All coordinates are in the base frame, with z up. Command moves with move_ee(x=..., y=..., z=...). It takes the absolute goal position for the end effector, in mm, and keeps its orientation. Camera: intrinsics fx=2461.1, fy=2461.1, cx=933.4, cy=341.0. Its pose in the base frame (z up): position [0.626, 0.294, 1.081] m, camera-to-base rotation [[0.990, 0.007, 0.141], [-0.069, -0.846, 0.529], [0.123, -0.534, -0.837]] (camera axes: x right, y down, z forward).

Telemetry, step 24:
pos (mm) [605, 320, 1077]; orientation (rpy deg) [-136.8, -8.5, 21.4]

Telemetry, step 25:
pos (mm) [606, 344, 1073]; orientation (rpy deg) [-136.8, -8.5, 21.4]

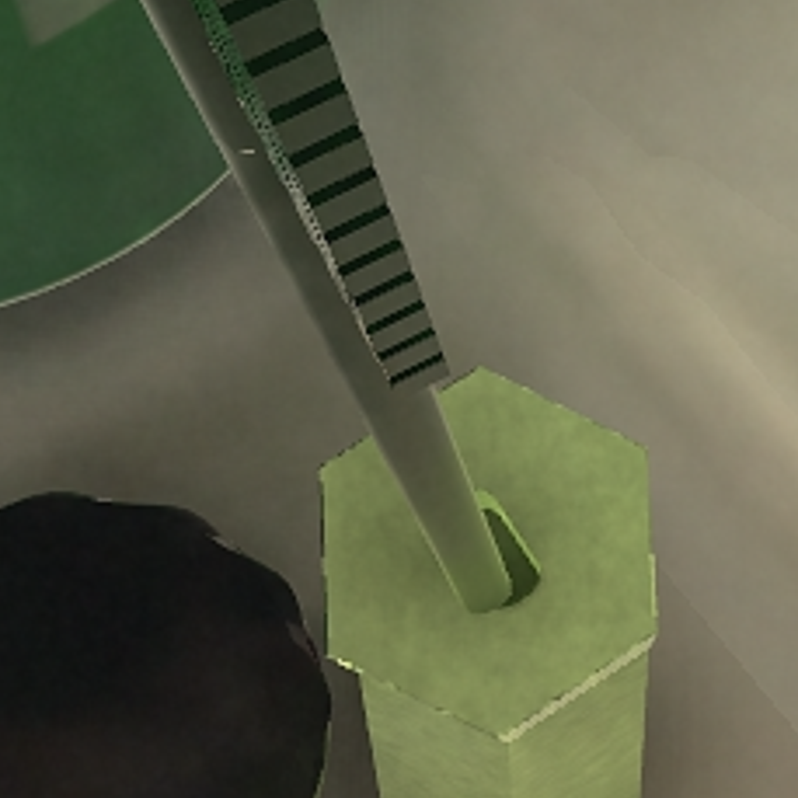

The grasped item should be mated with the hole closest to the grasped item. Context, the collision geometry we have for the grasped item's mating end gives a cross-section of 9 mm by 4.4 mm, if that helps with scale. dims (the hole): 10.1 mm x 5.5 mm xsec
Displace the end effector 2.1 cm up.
move_ee(x=606, y=344, z=1094)
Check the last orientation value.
[-136.8, -8.5, 21.4]
